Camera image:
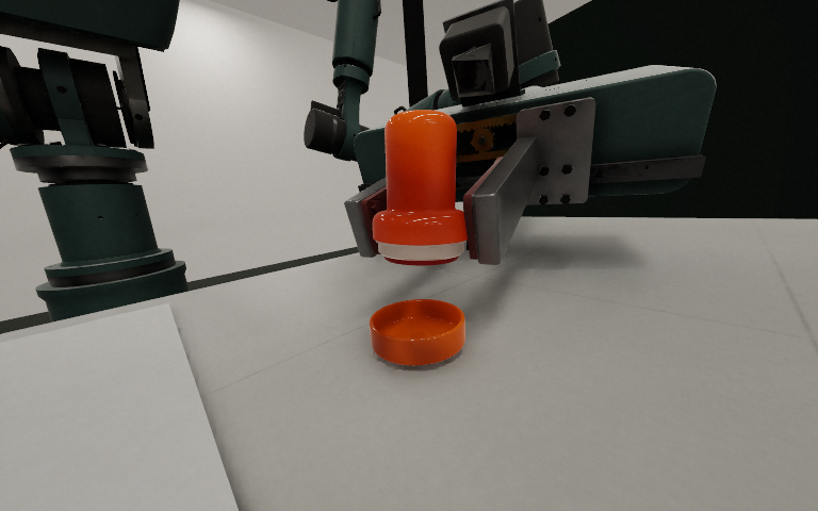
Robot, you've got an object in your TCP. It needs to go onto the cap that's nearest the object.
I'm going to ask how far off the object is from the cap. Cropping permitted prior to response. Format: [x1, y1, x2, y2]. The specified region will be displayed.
[250, 40, 600, 390]
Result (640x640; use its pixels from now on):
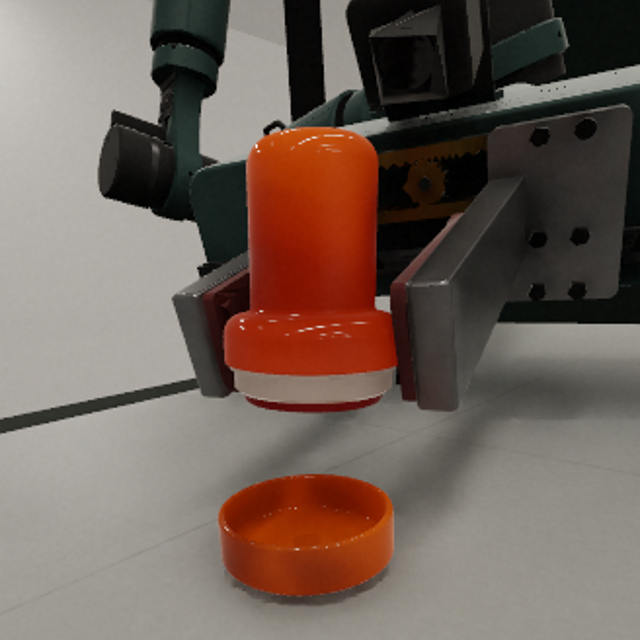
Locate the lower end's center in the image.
[313, 396]
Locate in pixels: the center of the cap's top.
[304, 505]
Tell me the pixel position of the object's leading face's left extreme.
[239, 396]
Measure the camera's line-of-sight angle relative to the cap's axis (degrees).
66°
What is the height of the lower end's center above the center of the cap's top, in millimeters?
14.9 mm
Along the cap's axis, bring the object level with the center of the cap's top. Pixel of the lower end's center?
[319, 490]
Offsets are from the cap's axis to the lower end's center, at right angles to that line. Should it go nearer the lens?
Yes
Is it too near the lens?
No
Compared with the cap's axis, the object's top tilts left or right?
right
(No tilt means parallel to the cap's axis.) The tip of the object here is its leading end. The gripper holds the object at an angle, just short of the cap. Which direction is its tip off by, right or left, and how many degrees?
Left, 3 degrees
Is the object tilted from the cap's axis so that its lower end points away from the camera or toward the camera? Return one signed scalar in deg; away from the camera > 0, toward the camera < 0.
0
